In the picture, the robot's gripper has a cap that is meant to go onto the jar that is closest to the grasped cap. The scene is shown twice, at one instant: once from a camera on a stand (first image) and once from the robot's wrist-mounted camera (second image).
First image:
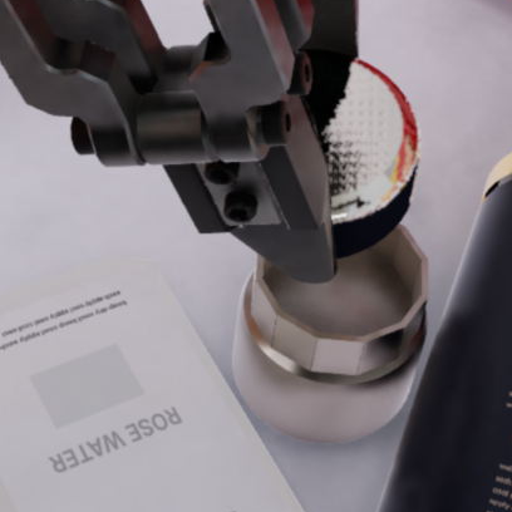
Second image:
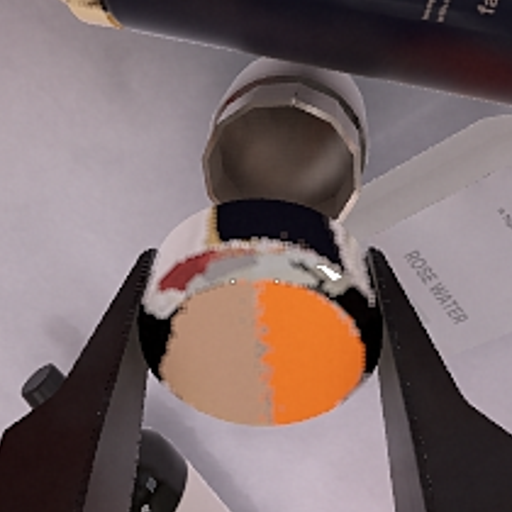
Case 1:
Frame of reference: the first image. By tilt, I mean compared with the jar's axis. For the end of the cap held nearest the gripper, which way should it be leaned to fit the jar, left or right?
right
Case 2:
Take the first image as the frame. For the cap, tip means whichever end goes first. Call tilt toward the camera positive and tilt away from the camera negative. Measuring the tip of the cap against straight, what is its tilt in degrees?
-7°
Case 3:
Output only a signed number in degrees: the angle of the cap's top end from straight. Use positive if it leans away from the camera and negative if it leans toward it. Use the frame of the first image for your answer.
-7
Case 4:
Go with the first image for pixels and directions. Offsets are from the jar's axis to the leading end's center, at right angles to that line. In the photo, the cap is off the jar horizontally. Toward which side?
The left side
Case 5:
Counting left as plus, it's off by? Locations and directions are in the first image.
9.9 mm
